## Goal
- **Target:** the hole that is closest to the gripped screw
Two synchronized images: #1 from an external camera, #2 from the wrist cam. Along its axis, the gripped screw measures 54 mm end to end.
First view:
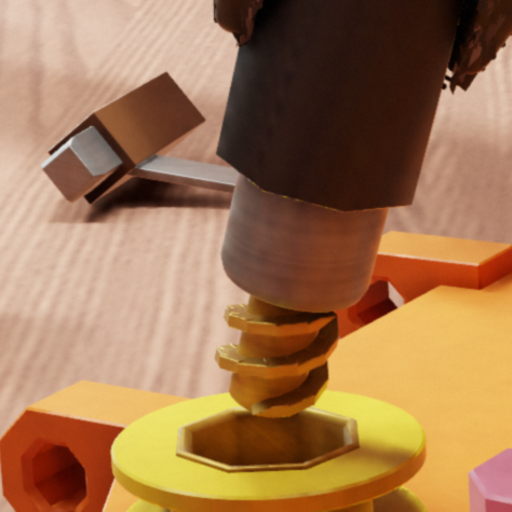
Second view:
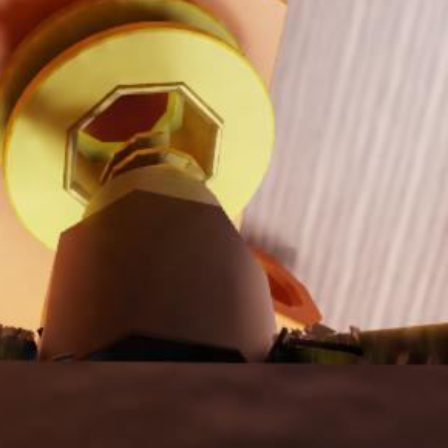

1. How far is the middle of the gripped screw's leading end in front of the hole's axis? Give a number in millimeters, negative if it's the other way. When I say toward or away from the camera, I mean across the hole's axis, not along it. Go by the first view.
0
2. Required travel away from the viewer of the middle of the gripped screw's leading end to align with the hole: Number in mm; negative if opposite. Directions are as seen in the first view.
0
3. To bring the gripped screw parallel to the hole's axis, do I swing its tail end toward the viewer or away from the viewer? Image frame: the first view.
Away
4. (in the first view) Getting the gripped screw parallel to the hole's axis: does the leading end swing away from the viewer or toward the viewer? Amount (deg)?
Toward, 10°
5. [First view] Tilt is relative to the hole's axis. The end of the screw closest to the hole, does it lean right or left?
It leans left.
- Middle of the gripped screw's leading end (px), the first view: [264, 398]
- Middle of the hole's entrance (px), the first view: [267, 435]
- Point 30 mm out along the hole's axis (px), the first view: [251, 166]
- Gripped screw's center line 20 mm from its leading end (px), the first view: [303, 233]
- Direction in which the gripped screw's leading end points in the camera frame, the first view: [-0.18, 0.91, 0.37]
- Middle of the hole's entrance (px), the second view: [144, 155]
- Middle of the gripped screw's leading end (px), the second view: [153, 175]
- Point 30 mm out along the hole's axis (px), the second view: [216, 316]
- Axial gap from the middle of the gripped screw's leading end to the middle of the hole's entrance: 4 mm
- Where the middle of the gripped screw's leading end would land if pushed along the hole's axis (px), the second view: [145, 156]
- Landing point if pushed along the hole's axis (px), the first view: [266, 434]
